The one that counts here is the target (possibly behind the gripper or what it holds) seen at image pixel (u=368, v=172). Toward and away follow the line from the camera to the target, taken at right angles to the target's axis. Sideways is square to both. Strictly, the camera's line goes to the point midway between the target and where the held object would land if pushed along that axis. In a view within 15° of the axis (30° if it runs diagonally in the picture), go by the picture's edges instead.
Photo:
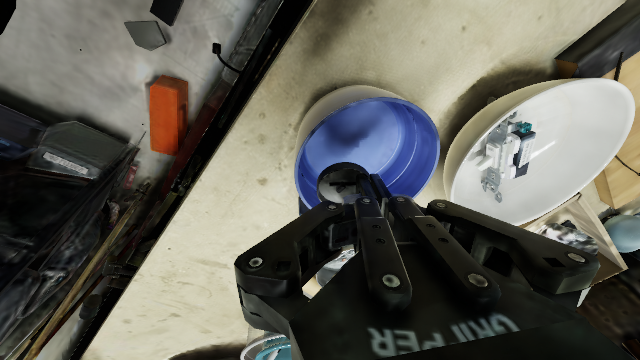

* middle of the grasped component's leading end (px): (343, 183)
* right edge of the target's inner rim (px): (436, 140)
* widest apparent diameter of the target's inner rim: 146 px
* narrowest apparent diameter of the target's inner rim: 112 px
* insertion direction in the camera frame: [-0.15, -0.59, 0.80]
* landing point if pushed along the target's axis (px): (341, 178)
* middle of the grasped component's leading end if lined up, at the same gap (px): (370, 176)
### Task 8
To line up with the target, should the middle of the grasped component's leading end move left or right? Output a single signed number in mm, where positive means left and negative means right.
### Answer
-19.5
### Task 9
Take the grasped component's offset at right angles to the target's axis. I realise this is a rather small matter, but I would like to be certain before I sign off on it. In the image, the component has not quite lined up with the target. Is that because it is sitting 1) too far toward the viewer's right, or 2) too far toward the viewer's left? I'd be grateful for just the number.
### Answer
2
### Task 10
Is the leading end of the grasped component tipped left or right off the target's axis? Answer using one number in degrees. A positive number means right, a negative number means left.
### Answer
9
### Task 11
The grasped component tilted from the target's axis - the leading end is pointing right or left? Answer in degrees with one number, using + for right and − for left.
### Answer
9
